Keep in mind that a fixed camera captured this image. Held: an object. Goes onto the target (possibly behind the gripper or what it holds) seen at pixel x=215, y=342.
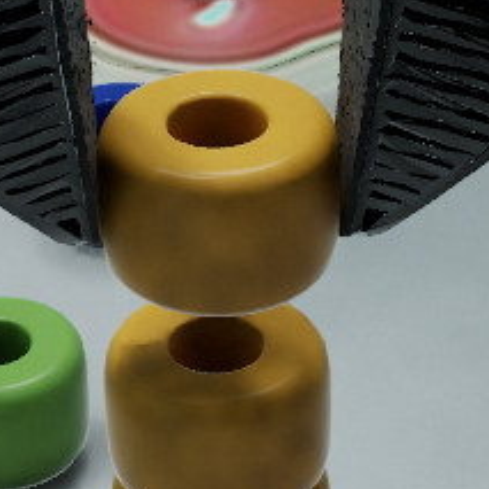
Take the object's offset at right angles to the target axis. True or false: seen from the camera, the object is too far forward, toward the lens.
True

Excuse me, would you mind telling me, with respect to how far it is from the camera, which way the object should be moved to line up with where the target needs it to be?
Farther from the camera

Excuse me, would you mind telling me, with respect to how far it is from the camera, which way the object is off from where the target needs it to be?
Too near the camera

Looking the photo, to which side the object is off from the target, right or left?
Right

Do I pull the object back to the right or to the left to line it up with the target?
left
